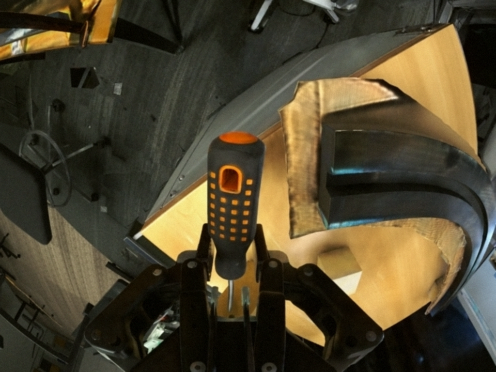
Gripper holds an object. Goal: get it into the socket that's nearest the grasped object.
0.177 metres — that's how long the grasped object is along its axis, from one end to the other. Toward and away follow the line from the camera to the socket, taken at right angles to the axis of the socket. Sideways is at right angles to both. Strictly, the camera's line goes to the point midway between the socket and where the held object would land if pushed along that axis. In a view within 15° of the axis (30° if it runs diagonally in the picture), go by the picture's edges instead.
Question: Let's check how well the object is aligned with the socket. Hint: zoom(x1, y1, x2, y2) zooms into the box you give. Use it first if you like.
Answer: zoom(170, 260, 270, 360)
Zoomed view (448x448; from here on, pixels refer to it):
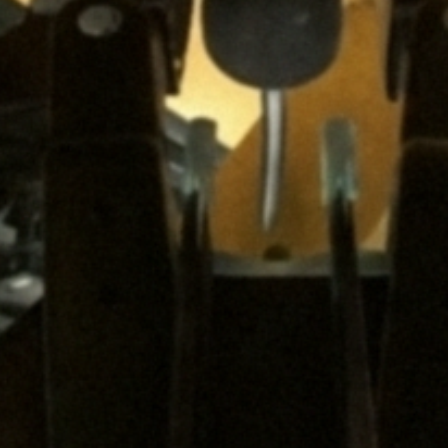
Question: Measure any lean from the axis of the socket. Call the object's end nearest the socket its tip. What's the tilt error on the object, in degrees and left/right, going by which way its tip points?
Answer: 17° left
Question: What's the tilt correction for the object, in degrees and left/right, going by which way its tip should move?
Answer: 17° right
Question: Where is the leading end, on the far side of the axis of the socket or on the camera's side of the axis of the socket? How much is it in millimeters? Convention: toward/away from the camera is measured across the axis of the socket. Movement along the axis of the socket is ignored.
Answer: Far side, 6 mm
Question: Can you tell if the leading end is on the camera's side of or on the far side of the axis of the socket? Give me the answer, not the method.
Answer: Far side
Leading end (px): (267, 231)
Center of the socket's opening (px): (277, 255)
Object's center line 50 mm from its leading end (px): (271, 114)
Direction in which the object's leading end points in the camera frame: [-0.08, 0.87, 0.48]
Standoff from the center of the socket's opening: 2 mm
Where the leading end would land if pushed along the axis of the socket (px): (270, 235)
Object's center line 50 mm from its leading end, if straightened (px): (179, 116)
